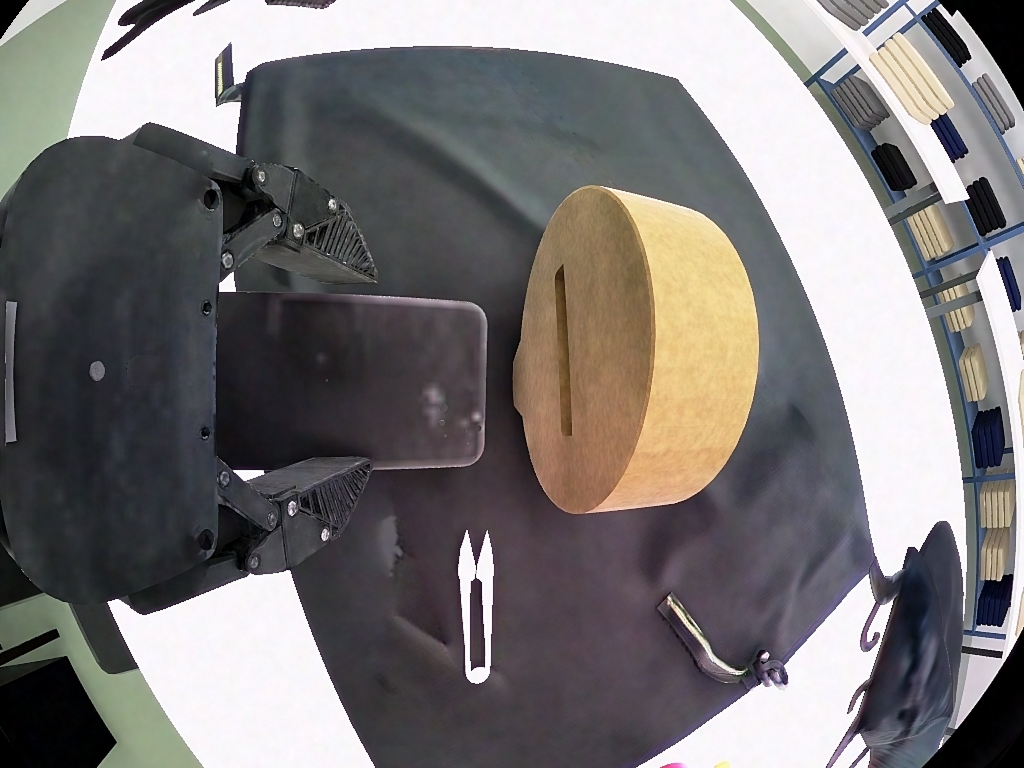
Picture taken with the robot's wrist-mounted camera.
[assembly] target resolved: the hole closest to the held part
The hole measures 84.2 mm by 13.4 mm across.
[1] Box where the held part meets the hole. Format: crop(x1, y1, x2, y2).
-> crop(130, 100, 710, 680)
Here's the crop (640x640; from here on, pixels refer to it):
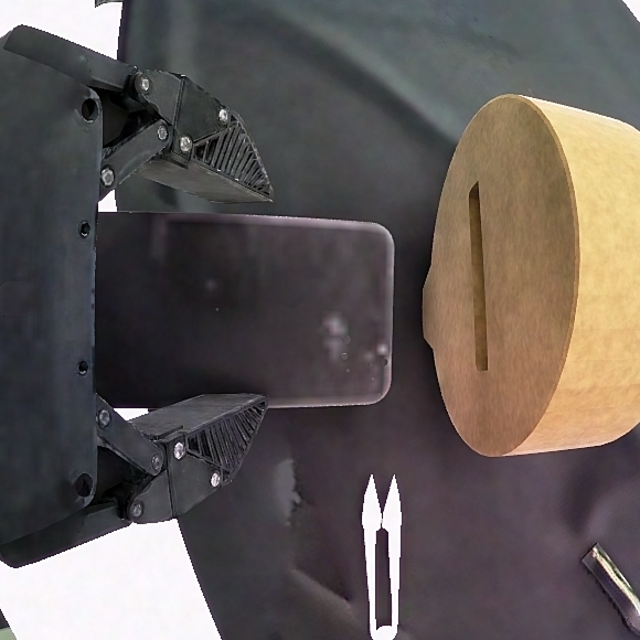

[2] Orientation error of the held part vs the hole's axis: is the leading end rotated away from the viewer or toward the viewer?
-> Away

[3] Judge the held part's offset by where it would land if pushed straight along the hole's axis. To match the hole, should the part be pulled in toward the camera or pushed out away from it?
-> Pulled in

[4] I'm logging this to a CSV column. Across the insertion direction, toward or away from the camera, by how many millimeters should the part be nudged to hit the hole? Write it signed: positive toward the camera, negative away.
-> 13.8

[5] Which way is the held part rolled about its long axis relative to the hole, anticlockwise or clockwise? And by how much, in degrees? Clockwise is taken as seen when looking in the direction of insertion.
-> 12 deg clockwise

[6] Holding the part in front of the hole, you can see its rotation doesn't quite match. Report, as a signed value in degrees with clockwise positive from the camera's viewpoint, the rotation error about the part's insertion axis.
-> +12 degrees
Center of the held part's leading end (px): x=390, y=314
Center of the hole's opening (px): x=477, y=273
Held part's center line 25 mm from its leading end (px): x=334, y=313
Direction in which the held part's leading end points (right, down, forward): [0.92, 0.01, 0.39]
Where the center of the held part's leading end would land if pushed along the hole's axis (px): x=465, y=316
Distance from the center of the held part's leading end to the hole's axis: 23.6 mm
